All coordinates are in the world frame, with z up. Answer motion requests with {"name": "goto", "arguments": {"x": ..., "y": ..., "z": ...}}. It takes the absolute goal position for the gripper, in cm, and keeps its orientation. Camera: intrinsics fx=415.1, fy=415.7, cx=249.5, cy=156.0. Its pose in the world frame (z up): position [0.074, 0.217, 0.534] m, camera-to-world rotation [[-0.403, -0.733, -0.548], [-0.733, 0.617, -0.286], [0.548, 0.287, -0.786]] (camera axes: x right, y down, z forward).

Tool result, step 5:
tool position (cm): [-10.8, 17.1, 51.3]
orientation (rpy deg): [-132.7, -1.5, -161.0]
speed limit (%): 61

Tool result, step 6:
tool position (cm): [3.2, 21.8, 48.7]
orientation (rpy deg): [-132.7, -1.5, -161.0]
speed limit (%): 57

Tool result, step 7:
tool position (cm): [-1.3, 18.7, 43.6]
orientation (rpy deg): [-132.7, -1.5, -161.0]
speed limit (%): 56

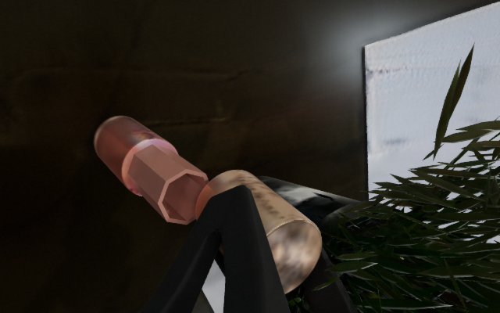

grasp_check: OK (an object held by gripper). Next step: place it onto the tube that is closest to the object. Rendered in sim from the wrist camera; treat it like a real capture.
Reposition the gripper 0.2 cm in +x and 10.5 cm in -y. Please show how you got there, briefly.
Now at [-1.3, 18.7, 43.6]
Move by [0.2, -10.5, 0.0]
x: -1.3 + 0.2 = -1.1
y: 18.7 - 10.5 = 8.2
z: 43.6 + 0.0 = 43.6
Final answer: {"name": "goto", "arguments": {"x": -1.1, "y": 8.2, "z": 43.6}}
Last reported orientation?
[-132.7, -1.5, -161.0]
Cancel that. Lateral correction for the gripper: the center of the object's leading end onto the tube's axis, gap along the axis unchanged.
{"name": "goto", "arguments": {"x": -0.4, "y": 19.7, "z": 43.6}}
